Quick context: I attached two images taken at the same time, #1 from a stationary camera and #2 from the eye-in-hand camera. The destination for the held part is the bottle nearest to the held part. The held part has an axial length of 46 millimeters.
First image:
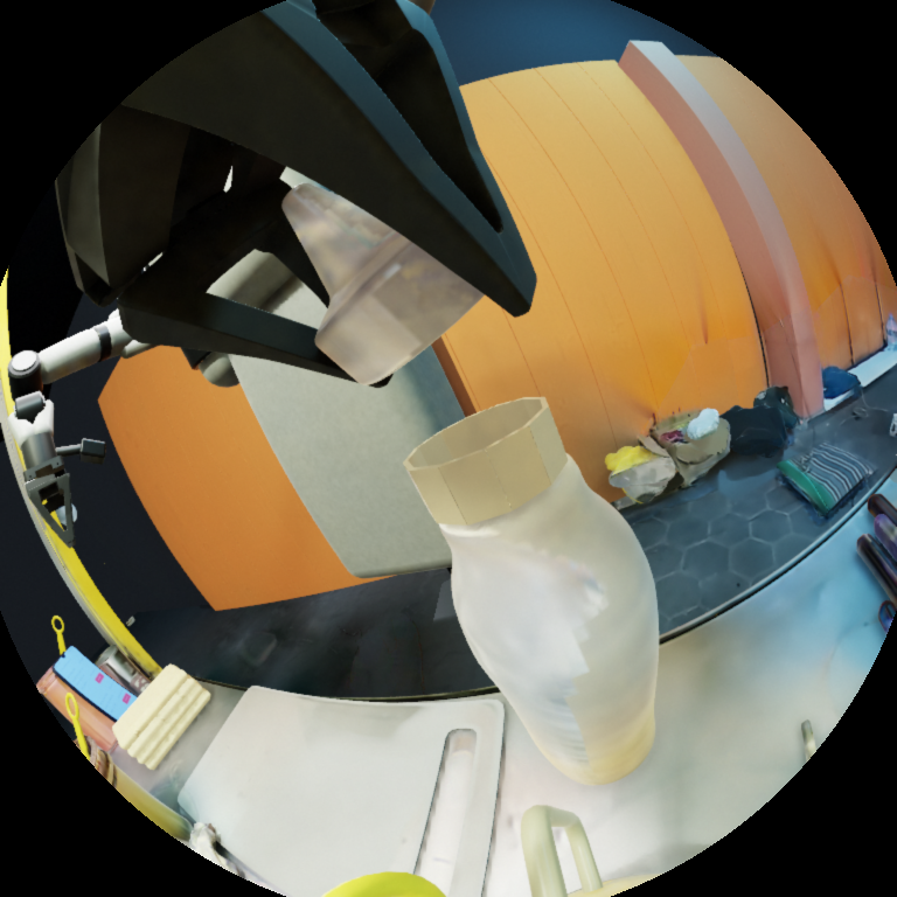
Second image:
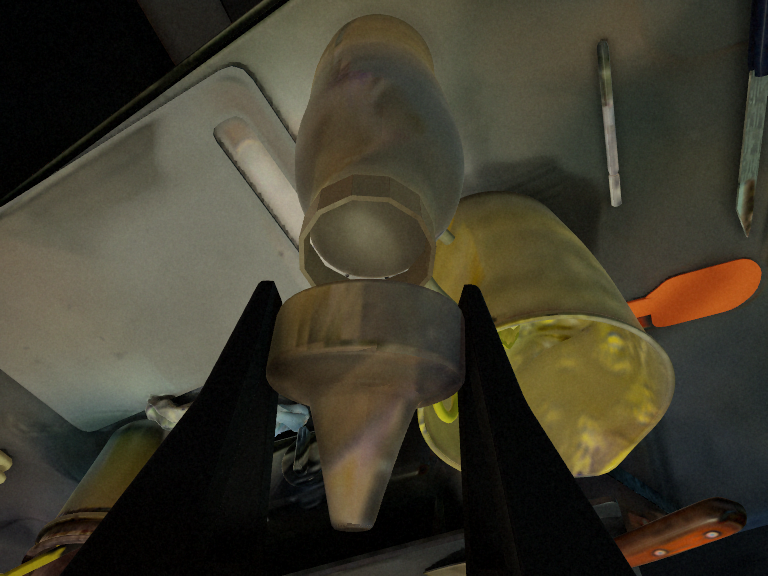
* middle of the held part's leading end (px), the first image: (429, 321)
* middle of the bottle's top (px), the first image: (474, 429)
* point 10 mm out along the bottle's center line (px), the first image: (457, 392)
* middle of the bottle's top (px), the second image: (367, 257)
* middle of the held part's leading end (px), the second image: (370, 320)
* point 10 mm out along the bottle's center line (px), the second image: (366, 277)
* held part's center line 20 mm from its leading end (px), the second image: (368, 401)
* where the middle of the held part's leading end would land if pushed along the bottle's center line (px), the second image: (372, 257)
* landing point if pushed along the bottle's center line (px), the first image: (479, 428)
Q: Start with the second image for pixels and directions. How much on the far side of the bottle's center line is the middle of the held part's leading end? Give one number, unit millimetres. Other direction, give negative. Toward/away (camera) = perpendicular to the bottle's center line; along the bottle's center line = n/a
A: -0.2
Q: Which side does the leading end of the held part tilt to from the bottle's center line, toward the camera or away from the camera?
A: toward
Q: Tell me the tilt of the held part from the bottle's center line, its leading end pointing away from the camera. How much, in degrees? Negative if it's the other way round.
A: -23
